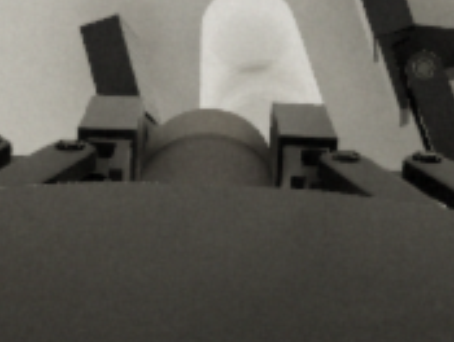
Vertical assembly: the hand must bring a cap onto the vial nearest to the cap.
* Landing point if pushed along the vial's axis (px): (206, 163)
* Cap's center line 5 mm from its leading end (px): (206, 182)
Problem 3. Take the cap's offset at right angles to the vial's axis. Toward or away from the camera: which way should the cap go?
Toward the camera
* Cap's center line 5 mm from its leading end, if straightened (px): (206, 180)
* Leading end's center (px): (206, 169)
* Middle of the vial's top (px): (266, 144)
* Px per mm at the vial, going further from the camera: 6.2
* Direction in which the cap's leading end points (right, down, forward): [0.00, -0.36, 0.93]
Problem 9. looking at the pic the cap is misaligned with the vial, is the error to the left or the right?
to the left
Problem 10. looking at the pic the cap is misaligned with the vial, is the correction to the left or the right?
to the right
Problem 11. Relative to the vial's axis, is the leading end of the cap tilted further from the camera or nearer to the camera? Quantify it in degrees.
3 degrees nearer
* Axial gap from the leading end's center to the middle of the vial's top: 3 mm
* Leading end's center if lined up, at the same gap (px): (267, 149)
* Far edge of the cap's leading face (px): (211, 229)
